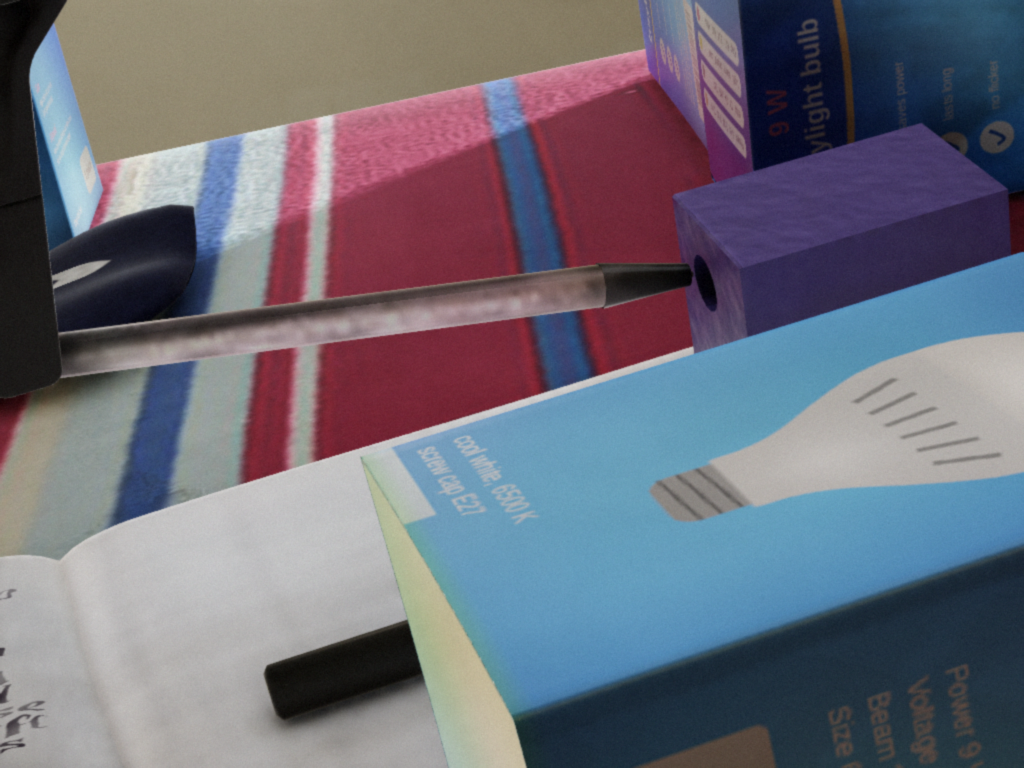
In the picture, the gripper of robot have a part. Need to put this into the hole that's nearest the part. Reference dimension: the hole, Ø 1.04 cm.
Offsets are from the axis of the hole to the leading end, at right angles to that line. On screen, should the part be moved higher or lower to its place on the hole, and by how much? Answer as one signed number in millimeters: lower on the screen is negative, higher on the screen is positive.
-2.2 mm

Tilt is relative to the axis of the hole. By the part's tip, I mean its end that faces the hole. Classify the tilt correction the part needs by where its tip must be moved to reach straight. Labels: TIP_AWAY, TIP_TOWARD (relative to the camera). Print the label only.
TIP_TOWARD

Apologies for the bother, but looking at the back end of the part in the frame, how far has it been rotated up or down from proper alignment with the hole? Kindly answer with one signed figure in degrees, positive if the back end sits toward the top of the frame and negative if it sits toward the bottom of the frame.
+9°

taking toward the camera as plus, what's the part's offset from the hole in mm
+3.1 mm
